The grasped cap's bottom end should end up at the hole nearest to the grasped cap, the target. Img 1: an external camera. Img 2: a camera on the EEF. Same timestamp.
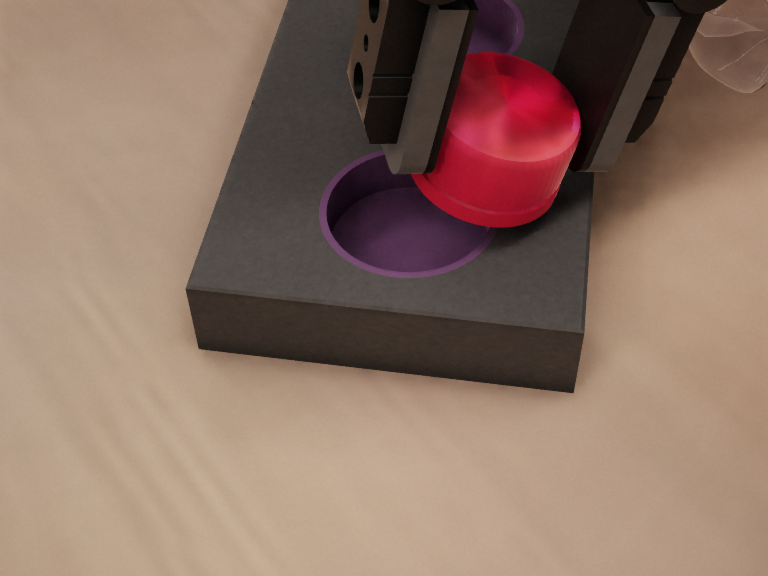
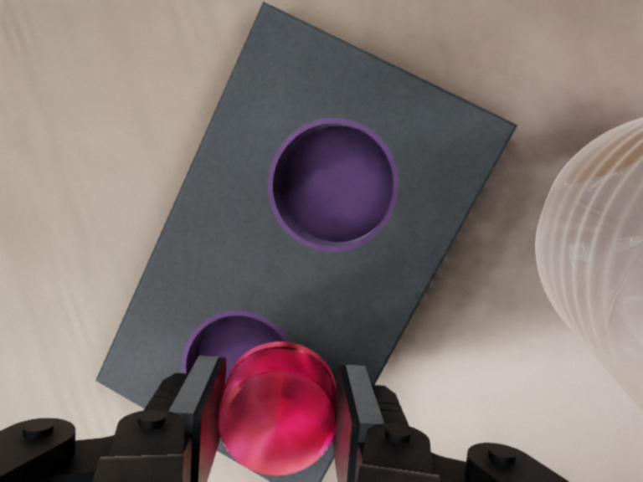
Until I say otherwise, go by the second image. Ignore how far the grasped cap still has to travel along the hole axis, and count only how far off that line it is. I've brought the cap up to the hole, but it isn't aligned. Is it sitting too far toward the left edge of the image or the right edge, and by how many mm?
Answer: The right edge, 14.4 mm
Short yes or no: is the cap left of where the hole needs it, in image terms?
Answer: No
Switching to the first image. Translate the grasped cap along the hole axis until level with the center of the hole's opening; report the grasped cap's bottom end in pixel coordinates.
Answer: [481, 200]
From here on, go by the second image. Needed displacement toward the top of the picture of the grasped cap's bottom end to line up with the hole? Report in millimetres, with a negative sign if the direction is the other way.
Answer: 2.2
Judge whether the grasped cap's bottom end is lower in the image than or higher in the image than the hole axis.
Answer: lower
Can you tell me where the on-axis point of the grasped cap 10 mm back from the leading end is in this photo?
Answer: [278, 412]
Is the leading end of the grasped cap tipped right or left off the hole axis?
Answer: left
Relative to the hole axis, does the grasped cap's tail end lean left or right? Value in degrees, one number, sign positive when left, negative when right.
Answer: -11.1
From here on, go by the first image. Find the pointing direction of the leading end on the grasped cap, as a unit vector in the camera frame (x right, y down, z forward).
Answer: [-0.20, 0.61, 0.77]
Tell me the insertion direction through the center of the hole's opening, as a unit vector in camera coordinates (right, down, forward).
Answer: [0.02, 0.65, 0.76]
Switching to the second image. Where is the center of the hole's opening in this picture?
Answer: [239, 371]
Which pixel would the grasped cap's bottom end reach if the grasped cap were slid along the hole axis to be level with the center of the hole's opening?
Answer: [288, 381]
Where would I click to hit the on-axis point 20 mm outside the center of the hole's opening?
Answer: [215, 397]
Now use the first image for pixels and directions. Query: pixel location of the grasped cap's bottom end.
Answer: [483, 168]
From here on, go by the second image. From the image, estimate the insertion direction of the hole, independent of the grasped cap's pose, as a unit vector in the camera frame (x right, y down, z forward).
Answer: [0.18, -0.12, 0.98]
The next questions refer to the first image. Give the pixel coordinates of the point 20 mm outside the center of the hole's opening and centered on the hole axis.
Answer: [409, 132]
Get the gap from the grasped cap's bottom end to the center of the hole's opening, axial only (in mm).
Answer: 8.7
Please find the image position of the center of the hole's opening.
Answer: [409, 209]
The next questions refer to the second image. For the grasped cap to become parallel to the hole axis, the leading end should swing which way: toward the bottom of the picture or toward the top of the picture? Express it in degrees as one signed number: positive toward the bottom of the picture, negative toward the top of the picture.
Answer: 6.2
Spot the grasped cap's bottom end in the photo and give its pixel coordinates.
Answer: [280, 393]
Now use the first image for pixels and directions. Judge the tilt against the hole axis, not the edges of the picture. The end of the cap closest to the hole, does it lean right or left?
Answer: It leans left.
